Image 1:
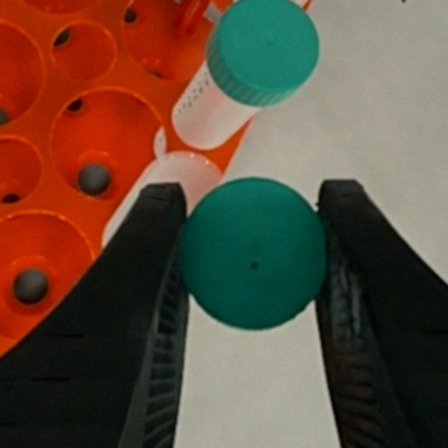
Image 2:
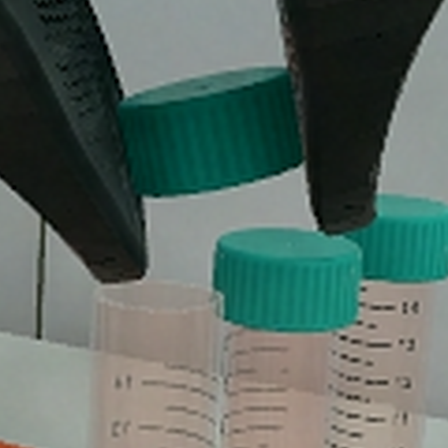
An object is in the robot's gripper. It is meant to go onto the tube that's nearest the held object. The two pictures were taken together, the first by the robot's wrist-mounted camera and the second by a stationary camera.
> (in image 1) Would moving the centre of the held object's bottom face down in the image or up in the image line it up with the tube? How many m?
0.0114 m up
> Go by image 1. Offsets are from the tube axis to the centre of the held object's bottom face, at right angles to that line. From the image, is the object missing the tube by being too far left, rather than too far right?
No
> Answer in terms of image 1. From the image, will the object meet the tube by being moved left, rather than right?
Yes
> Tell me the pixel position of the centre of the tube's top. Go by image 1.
(183, 197)
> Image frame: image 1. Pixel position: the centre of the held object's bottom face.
(252, 256)
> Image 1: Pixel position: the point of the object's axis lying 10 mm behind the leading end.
(253, 250)
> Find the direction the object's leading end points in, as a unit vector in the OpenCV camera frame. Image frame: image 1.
[-0.01, 0.35, 0.94]
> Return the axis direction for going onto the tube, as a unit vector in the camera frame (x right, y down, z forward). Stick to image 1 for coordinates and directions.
[-0.25, 0.34, 0.90]
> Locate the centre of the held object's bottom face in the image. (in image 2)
(222, 173)
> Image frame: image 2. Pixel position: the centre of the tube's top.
(158, 294)
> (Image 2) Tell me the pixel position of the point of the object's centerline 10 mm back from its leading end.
(205, 89)
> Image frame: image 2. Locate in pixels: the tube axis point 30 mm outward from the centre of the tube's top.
(168, 56)
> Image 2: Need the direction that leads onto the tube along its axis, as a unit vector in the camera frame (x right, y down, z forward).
[-0.05, 0.97, 0.25]
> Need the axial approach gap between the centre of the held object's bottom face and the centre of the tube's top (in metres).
0.0178
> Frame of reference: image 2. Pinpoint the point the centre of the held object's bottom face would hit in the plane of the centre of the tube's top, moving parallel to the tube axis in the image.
(214, 320)
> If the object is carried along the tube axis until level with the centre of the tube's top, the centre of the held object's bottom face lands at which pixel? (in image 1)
(225, 265)
